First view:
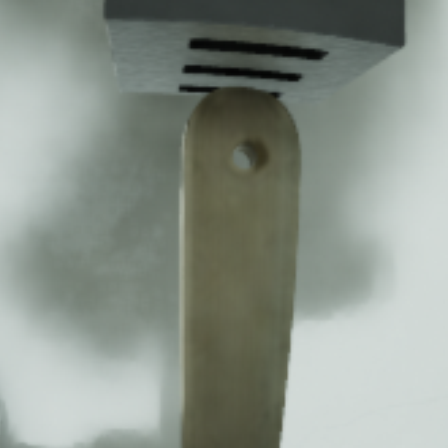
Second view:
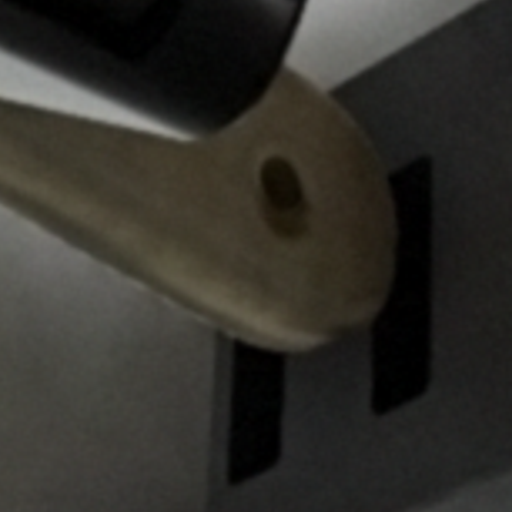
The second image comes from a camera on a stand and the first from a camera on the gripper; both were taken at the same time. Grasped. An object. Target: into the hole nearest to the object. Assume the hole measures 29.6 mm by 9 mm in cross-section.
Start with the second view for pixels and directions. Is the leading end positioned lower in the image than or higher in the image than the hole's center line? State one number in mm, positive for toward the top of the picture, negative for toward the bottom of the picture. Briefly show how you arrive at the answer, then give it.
Leading end at (373, 264), hole at (401, 282)
Gap along the axis ≈ 4.6 mm
Pushed straight in, it lands at (404, 280)
Its miss has a component of 3.2 px toward the top of the picture
Scale that way ≈ 9.35 px/mm
Offset = 3.2 / 9.35 = 0.3 mm
Answer: +0.3
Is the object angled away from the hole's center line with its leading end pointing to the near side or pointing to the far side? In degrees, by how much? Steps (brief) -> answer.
If it were straight, the object would be seen about 54° from end-on
It's seen about 51° from end-on
Its back end leans 54 - 51 = 3° to the near side, so its leading end points to the far side
Answer: far side, 3°
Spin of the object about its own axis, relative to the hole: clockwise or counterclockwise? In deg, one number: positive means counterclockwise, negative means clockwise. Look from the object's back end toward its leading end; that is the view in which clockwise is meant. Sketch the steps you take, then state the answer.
Across its leading end, its midline runs from (368, 324) to (377, 206)
Matched to the hole, that would run from (372, 323) to (373, 208)
So it's rolled about 4° clockwise
Answer: -4
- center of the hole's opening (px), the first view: (242, 72)
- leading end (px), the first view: (241, 89)
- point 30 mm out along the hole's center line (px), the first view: (239, 187)
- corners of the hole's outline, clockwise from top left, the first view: (183, 64), (305, 74), (296, 82), (181, 73)
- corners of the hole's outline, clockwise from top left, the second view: (375, 181), (431, 150), (430, 391), (370, 420)
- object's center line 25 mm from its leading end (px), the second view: (207, 170)
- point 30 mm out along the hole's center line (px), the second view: (189, 176)
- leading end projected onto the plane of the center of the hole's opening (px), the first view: (242, 72)
